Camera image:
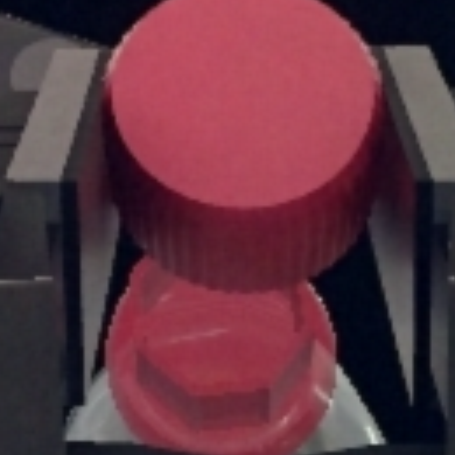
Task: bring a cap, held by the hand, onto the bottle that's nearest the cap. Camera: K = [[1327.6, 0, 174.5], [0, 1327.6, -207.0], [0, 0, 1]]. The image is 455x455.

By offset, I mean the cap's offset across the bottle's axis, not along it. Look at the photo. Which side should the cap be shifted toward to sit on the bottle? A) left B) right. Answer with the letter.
A

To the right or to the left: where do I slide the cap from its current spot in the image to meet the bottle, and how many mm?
To the left, 3 mm

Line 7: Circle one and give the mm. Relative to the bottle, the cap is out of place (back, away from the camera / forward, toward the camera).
Back, away from the camera, 1 mm

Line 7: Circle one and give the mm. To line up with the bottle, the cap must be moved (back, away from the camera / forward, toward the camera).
Forward, toward the camera, 1 mm

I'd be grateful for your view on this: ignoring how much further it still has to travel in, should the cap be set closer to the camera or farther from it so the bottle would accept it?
closer
